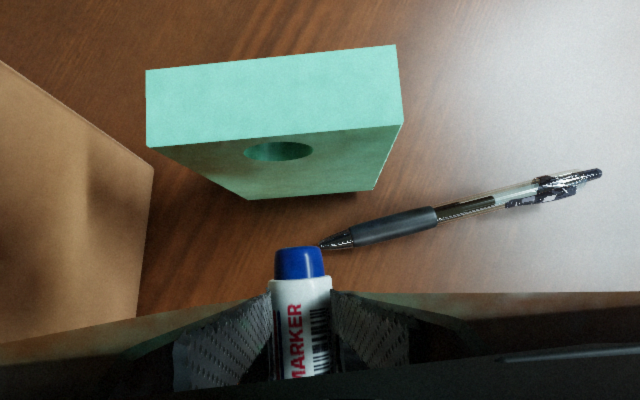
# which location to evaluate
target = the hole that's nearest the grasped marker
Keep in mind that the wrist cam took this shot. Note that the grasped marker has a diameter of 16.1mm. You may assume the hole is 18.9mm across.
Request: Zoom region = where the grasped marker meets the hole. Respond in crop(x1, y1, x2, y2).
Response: crop(130, 20, 510, 400)
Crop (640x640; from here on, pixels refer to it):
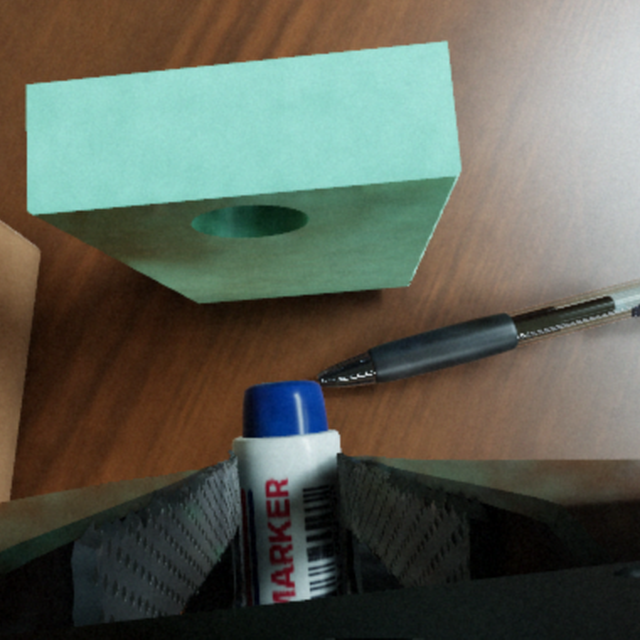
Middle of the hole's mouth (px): [251, 222]
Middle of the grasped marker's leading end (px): [281, 382]
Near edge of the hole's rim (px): [248, 205]
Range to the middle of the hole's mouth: 10.2 cm
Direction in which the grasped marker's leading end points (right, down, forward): [-0.08, -0.99, 0.15]
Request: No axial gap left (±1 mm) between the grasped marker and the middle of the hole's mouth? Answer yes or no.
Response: No
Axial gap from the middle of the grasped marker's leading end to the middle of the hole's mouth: 26 mm
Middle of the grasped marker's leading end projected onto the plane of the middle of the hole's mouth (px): [271, 218]
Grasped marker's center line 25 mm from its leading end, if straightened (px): [292, 553]
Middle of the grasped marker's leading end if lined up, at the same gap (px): [260, 384]
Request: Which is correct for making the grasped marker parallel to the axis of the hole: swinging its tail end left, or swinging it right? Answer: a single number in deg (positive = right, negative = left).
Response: 0
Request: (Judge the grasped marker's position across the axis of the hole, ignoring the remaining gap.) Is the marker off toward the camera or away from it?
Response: toward
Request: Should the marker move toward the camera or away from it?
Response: away
